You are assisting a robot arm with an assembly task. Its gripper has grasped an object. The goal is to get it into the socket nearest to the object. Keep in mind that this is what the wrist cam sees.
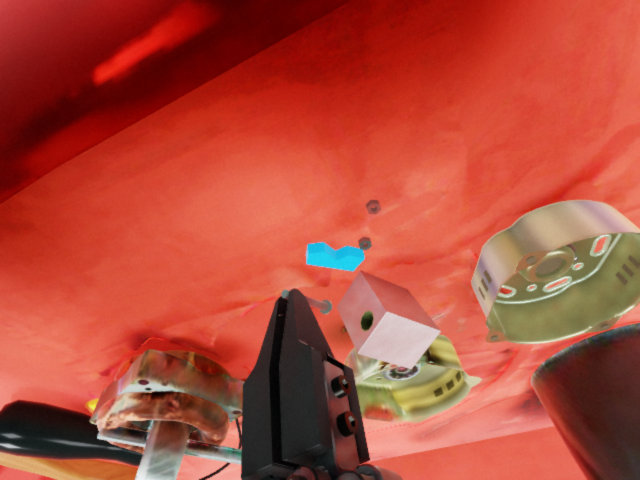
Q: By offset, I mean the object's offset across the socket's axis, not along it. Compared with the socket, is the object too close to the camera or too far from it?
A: Too close
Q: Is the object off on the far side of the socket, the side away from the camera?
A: No
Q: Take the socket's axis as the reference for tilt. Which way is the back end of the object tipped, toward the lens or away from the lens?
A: Toward the lens
